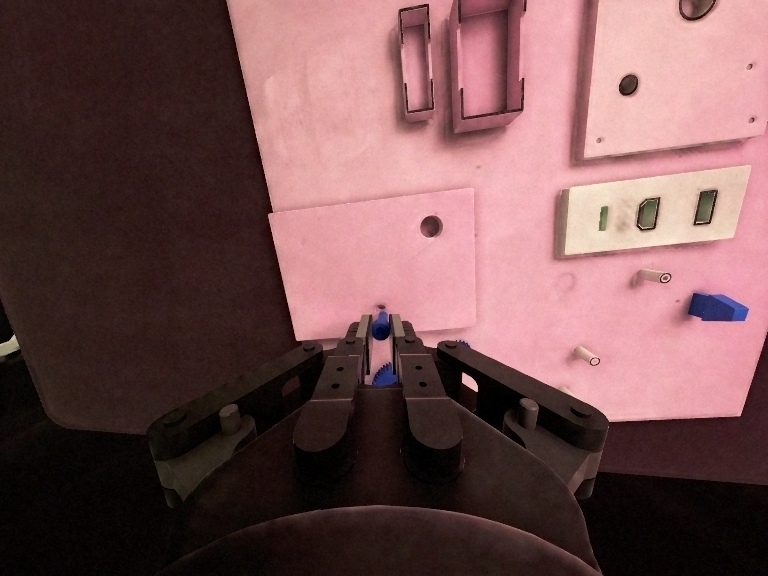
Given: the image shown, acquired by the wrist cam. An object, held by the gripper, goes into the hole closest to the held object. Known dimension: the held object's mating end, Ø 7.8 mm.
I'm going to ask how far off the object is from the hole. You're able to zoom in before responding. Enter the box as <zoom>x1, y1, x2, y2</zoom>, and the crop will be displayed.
<zoom>340, 280, 440, 380</zoom>
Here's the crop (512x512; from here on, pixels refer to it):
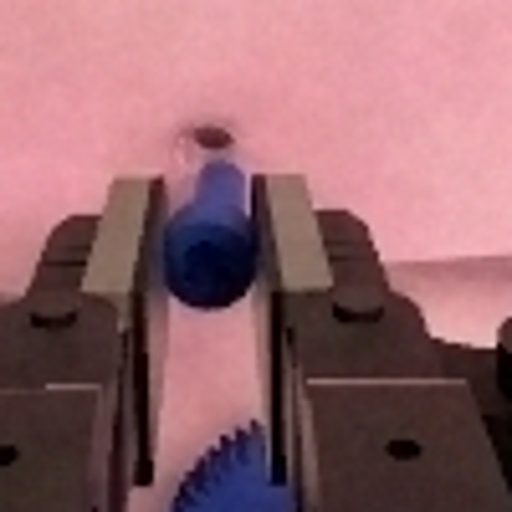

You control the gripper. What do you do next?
Shift the object 2.7 mm to the left. Then guide it straight in.
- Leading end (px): (221, 184)
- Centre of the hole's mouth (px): (208, 152)
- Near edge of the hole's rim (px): (213, 126)
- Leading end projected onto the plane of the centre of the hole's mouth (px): (226, 155)
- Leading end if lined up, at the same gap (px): (202, 180)
